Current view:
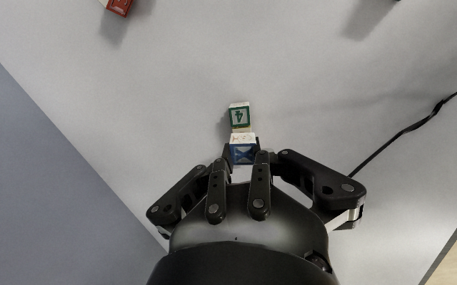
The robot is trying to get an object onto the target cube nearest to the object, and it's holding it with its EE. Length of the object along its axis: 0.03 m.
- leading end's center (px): [243, 142]
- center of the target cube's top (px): [241, 132]
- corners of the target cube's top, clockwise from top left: [231, 129], [251, 127], [251, 136], [233, 138]
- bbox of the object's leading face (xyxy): [231, 132, 254, 152]
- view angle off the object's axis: 27°
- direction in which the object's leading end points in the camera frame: [0.10, -0.46, 0.88]

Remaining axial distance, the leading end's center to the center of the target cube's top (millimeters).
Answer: Unclear from this far: roughly 15 to 37 mm. A closer look would settle it.
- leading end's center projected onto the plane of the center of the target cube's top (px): [243, 133]
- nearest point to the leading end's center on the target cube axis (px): [241, 142]

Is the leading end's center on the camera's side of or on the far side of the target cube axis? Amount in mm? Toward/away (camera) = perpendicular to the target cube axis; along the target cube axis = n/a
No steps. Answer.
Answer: 0 mm

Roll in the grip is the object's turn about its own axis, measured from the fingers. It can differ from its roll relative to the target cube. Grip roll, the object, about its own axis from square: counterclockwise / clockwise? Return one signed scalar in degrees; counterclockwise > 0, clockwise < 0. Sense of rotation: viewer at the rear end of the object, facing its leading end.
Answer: -11

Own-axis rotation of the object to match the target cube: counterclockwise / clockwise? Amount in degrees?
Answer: counterclockwise, 4°

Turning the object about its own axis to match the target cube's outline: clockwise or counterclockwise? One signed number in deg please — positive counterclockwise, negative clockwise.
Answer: +4
